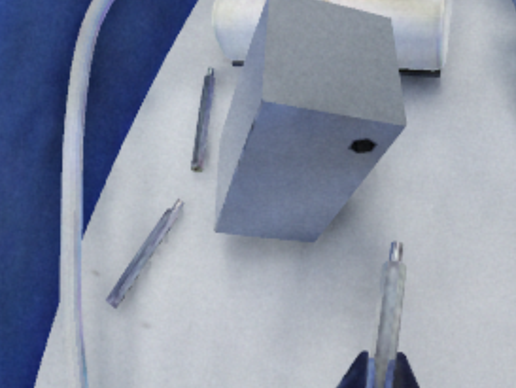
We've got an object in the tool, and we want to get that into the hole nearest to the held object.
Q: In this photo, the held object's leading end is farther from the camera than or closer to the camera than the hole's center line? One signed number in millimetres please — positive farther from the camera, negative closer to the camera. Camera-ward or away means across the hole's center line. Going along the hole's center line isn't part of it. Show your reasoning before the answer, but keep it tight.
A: Leading end at (397, 244), hole at (362, 146)
Gap along the axis ≈ 24.2 mm
Pushed straight in, it lands at (386, 154)
Its miss has a component of 10.8 px farther from the camera
Scale that way ≈ 2.13 px/mm
Offset = 10.8 / 2.13 = 5.1 mm
Answer: 5.1
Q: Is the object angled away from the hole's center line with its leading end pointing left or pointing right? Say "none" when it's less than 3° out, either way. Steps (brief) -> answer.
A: Leading end at (397, 244)
30 mm back along its center line: (381, 370)
If it were straight, that would be at (415, 373)
The difference has a component of 33.5 px left
At about 4.87 px/mm, that's 33.5 / 4.87 = 6.9 mm
Its back end leans asin(6.9 / 30) = 13° that way, so its leading end points right
Answer: Right
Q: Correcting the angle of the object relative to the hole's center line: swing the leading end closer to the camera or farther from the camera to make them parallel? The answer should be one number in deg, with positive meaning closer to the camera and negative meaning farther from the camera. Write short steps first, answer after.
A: If it were straight, the object would be seen about 69° from end-on
It's seen about 62° from end-on
Its back end leans 69 - 62 = 7° closer to the camera, so its leading end points farther from the camera
Answer: 7
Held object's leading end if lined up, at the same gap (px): (372, 238)
